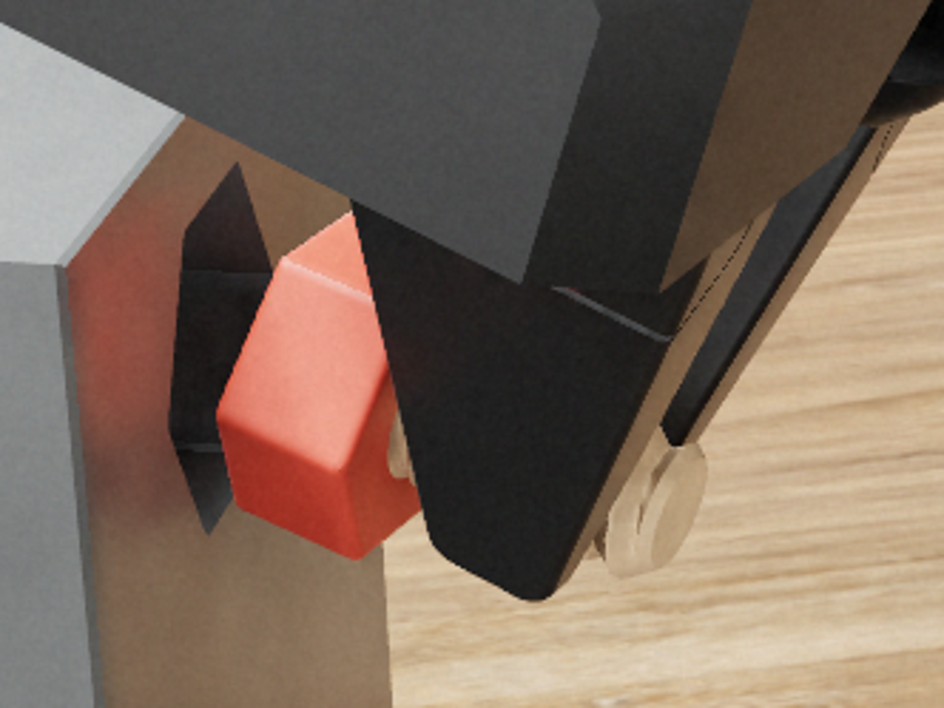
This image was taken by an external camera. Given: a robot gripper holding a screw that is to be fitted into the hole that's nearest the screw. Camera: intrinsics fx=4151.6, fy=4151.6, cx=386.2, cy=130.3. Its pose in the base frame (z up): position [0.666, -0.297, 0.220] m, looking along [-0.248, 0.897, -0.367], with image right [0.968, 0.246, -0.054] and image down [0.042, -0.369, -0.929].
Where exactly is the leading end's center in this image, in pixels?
(297, 353)
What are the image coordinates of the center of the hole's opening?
(222, 347)
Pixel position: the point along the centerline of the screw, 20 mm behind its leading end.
(509, 445)
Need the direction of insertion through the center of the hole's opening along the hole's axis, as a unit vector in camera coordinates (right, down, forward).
[-0.97, -0.04, 0.25]
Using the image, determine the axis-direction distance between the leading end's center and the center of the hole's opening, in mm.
6
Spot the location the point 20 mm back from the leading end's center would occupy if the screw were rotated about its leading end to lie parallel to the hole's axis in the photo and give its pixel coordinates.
(535, 366)
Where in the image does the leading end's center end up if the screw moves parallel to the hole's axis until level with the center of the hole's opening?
(222, 348)
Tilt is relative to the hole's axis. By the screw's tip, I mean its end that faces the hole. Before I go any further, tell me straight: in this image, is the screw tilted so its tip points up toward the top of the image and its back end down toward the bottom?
Yes
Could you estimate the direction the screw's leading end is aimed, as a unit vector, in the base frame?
[-0.94, 0.25, 0.24]
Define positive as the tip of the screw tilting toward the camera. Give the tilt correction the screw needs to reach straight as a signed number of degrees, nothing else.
8
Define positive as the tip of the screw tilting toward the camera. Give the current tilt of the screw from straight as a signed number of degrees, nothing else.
-8
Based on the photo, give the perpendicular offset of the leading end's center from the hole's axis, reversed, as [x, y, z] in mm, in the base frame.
[0.0, 0.0, 0.1]
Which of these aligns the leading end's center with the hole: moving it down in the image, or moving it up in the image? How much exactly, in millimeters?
0 mm
